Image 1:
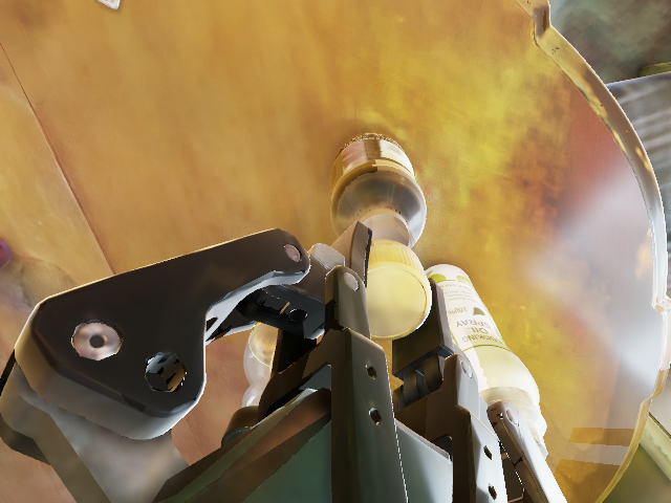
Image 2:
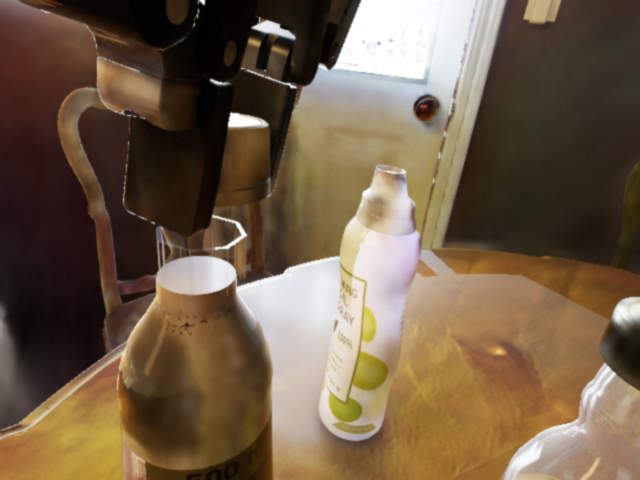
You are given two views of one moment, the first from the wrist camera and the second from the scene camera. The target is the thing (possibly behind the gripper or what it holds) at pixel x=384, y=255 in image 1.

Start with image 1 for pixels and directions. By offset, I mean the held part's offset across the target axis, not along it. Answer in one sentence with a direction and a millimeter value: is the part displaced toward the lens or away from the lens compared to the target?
It is displaced 2.7 mm away from the lens.
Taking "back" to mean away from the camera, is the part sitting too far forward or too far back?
too far back
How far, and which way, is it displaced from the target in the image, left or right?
3.4 mm left
